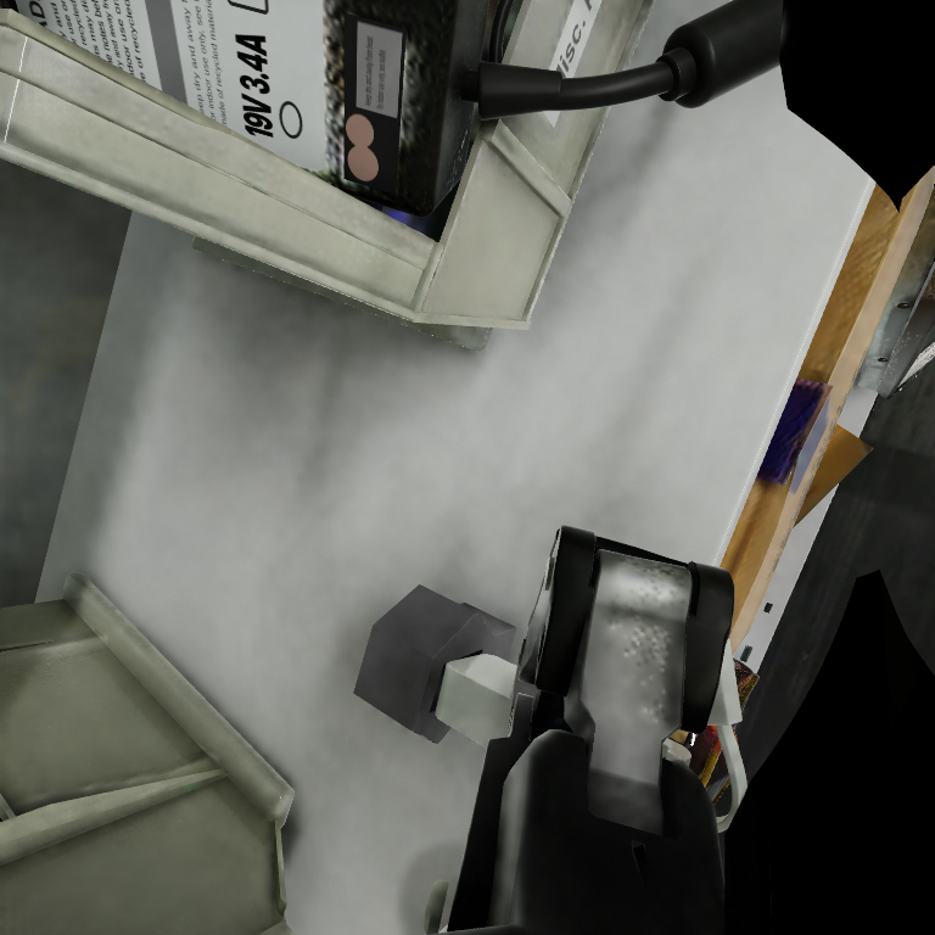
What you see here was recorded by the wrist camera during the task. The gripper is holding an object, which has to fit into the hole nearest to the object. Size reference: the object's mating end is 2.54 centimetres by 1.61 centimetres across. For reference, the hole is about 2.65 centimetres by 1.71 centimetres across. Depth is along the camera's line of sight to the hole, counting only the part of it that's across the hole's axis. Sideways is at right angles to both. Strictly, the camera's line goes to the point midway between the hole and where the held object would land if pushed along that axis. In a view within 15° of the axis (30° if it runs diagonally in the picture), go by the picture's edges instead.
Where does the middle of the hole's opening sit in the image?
(457, 679)
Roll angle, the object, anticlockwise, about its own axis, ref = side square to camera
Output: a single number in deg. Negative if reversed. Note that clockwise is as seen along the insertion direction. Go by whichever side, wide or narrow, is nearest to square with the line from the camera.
25
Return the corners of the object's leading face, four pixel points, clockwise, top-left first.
(442, 661), (486, 652), (475, 699), (431, 713)
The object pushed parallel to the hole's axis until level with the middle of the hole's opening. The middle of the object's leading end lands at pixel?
(443, 671)
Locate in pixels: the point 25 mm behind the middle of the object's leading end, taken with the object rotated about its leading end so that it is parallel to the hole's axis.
(528, 720)
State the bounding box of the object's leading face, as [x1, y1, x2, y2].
[431, 652, 486, 713]
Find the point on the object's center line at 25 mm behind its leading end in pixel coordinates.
(524, 716)
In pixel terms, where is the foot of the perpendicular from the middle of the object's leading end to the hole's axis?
(473, 688)
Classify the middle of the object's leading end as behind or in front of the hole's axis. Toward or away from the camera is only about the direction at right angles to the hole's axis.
In front
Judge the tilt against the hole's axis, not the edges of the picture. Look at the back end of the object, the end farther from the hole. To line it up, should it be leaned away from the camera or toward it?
Away
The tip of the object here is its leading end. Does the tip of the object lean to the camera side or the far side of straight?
It leans to the far side, by 9°.
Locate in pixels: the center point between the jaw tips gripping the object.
(539, 711)
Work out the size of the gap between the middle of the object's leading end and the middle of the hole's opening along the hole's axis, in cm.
0.67
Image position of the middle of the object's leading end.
(459, 681)
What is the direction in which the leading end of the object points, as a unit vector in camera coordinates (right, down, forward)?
[-0.76, -0.19, 0.62]
